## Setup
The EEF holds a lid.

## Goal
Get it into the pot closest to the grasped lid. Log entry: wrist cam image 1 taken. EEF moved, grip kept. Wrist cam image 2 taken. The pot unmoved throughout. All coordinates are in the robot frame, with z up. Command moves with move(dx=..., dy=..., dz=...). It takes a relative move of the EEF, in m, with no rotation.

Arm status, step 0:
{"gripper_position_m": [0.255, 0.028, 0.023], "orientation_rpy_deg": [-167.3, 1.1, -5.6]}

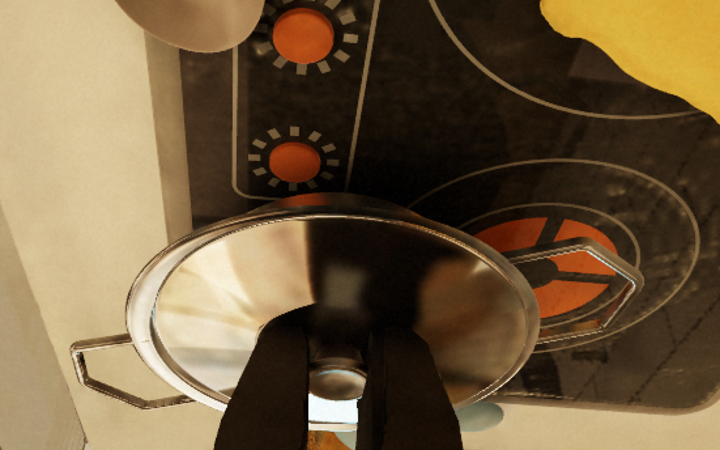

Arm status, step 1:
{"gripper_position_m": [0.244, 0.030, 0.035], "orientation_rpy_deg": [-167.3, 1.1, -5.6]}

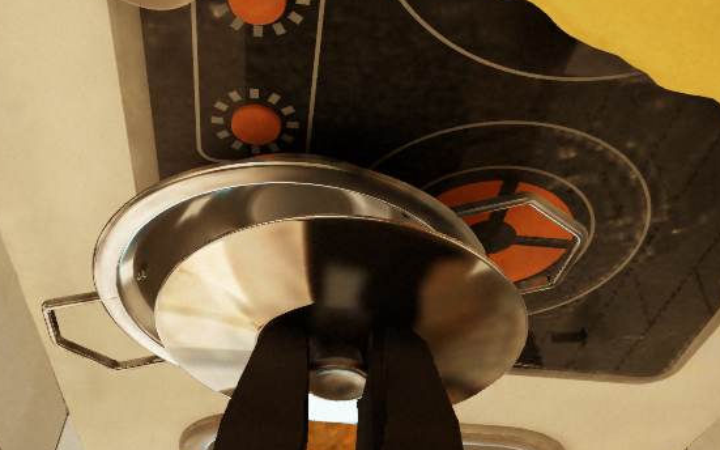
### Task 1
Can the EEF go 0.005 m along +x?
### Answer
move(dx=0.005, dy=0.000, dz=0.000)
